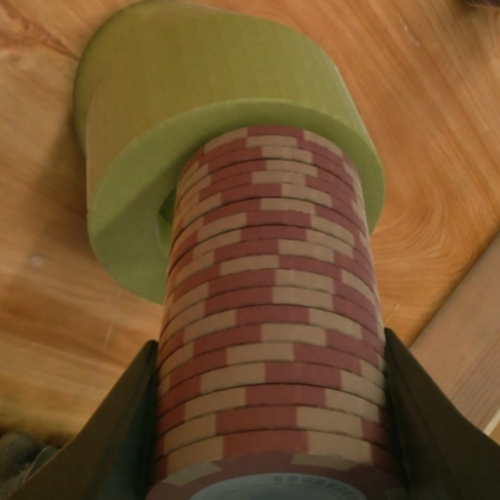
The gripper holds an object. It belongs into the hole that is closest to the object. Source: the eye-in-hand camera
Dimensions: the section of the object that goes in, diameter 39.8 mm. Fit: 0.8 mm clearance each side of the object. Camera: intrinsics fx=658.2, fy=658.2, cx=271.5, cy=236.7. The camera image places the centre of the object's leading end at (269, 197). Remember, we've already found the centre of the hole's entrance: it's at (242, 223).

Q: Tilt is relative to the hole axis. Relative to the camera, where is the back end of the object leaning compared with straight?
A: Toward the camera
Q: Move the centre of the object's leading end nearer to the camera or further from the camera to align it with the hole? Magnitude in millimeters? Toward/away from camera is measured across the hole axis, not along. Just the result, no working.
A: 13.5 mm further
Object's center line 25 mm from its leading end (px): (271, 289)
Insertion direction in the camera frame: [-0.20, -0.73, 0.66]
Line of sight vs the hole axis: 47 degrees
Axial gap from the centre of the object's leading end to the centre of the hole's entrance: 7.0 mm
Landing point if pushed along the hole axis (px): (263, 175)
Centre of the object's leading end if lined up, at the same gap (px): (247, 245)
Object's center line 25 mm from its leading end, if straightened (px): (294, 287)
